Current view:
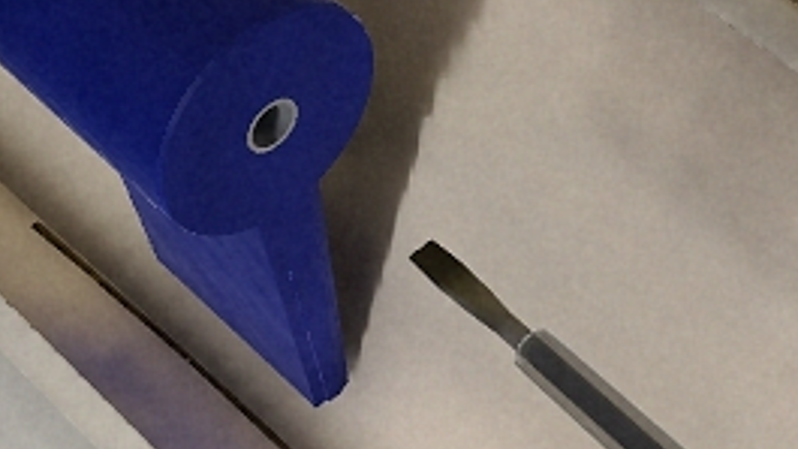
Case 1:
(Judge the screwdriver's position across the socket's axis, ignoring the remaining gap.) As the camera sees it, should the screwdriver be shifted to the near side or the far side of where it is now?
the far side
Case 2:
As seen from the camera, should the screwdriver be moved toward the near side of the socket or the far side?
far
